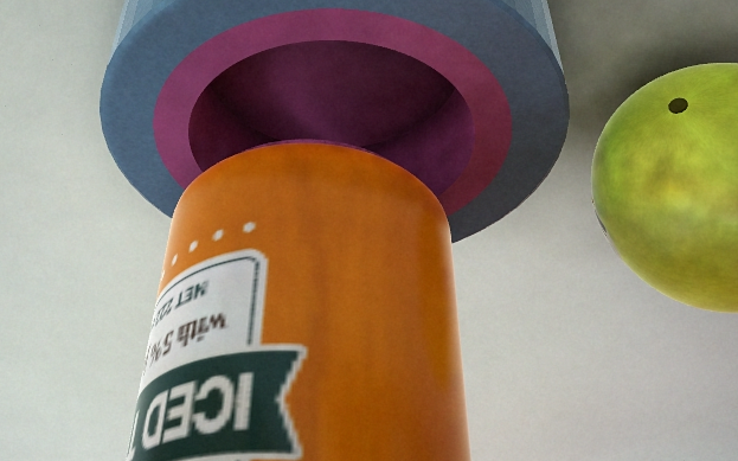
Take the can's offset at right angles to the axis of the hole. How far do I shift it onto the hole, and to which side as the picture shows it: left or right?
3.5 mm to the right
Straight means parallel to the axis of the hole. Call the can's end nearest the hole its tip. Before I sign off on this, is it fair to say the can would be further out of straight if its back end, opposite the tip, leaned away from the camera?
No
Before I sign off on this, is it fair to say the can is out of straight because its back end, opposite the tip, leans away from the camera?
No
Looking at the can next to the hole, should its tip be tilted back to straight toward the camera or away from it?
Its tip should be tilted back toward the camera.
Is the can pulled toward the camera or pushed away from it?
pushed
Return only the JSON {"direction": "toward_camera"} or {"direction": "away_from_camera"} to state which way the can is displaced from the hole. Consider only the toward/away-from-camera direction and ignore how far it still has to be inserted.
{"direction": "away_from_camera"}
